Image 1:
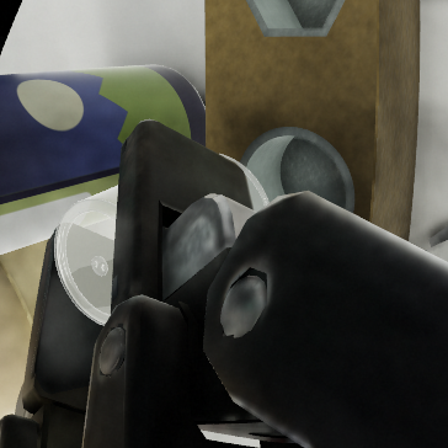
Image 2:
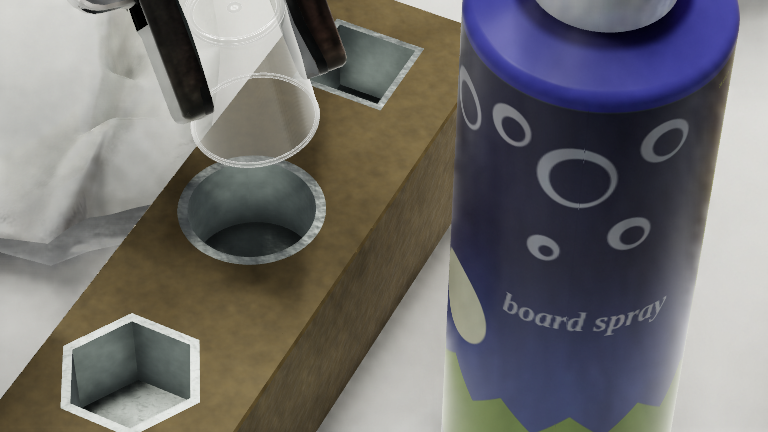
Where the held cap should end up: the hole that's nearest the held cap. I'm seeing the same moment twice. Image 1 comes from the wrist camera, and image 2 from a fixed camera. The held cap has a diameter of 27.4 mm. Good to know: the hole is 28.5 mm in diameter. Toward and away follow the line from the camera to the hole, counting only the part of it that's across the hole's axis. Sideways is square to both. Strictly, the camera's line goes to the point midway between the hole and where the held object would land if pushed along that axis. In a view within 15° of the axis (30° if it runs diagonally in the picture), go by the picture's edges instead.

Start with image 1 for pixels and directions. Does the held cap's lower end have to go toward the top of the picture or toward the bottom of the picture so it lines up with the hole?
down
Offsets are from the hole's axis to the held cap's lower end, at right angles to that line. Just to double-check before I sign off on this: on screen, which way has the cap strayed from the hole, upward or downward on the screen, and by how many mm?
Upward, 2.4 mm
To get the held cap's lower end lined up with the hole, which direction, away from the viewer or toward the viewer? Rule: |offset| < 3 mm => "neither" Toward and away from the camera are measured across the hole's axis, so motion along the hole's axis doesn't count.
neither
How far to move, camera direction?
1.7 mm toward the camera.
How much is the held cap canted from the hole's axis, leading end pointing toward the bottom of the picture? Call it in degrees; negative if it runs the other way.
0.2
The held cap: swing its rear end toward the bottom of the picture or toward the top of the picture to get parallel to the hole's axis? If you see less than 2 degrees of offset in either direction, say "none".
none
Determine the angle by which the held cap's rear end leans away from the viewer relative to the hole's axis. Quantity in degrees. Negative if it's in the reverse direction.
-5.6
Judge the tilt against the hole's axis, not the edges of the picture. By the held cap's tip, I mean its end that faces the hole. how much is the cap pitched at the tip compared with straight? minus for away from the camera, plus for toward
-5.6°
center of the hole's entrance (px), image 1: (292, 193)
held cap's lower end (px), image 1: (211, 219)
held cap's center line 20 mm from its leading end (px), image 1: (150, 245)
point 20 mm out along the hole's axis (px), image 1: (249, 214)
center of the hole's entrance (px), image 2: (251, 208)
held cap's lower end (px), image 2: (255, 120)
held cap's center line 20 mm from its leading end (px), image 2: (242, 53)
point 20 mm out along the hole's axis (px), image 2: (248, 145)
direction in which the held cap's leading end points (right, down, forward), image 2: [0.09, 0.67, 0.74]
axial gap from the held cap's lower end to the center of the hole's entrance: 29.9 mm
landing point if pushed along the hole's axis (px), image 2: (259, 216)
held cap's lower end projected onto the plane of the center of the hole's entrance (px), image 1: (282, 187)
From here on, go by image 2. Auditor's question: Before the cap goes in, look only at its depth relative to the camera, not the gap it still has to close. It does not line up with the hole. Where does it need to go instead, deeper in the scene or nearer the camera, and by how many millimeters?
Deeper in the scene, 2.4 mm
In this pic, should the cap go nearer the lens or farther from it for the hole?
Farther
